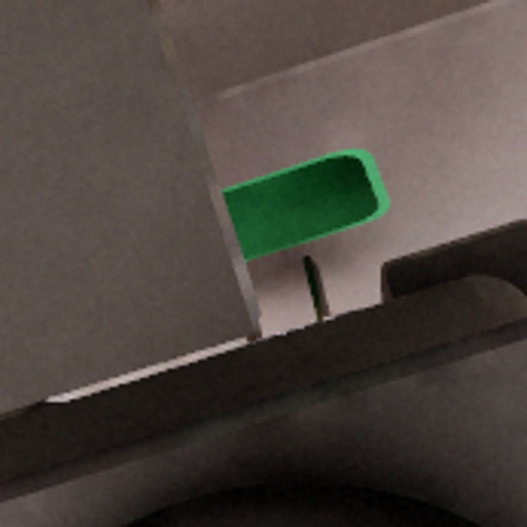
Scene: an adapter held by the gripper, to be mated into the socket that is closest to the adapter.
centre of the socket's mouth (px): (264,218)
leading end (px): (276,272)
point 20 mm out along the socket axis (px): (293,331)
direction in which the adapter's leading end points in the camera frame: [-0.23, -0.85, 0.47]
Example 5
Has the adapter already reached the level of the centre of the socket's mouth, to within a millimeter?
yes
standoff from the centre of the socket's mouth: 1 mm
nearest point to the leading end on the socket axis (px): (265,222)
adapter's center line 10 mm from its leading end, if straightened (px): (289,323)
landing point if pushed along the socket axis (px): (275,269)
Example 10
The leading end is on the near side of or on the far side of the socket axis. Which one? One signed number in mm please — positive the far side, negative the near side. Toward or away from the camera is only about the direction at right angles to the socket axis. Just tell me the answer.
21
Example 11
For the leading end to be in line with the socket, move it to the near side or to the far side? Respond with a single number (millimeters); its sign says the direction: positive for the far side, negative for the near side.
-21
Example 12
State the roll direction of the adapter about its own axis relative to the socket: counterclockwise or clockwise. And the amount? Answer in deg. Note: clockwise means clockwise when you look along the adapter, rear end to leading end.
3° counterclockwise
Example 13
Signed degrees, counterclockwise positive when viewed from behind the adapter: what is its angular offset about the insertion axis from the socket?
+3
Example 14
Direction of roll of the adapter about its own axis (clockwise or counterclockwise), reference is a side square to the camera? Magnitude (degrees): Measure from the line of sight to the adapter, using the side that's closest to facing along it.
12° counterclockwise
